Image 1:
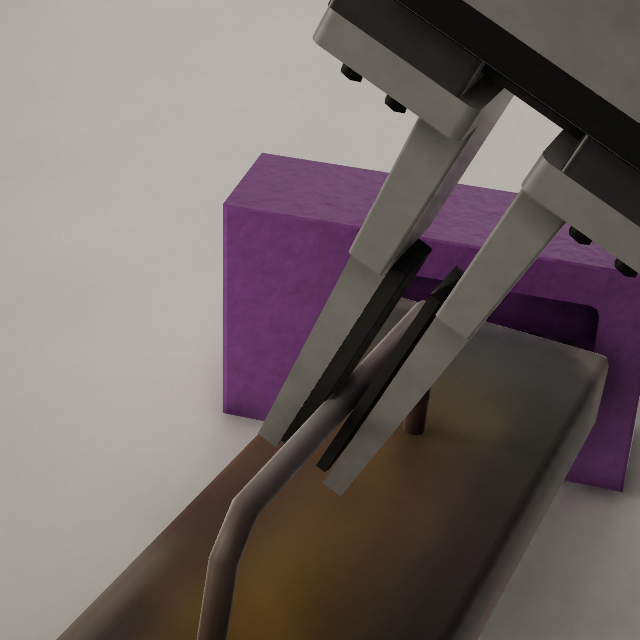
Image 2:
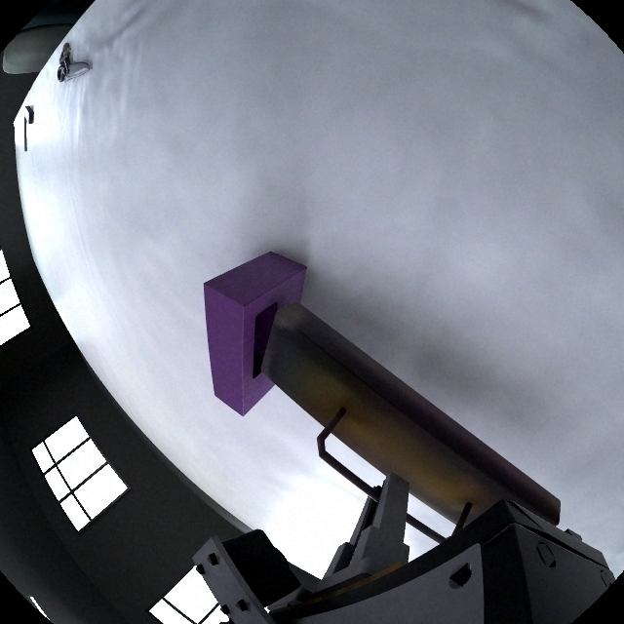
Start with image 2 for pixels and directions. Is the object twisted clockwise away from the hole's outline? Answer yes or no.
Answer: Yes
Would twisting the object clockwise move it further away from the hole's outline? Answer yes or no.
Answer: Yes
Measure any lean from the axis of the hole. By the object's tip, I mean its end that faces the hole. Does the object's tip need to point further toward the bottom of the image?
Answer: Yes
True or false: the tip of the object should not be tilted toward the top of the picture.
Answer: True
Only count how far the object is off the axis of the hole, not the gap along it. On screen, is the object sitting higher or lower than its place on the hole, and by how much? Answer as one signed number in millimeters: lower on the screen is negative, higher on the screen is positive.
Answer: +7.5 mm
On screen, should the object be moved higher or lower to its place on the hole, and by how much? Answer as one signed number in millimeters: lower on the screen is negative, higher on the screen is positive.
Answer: -7.5 mm
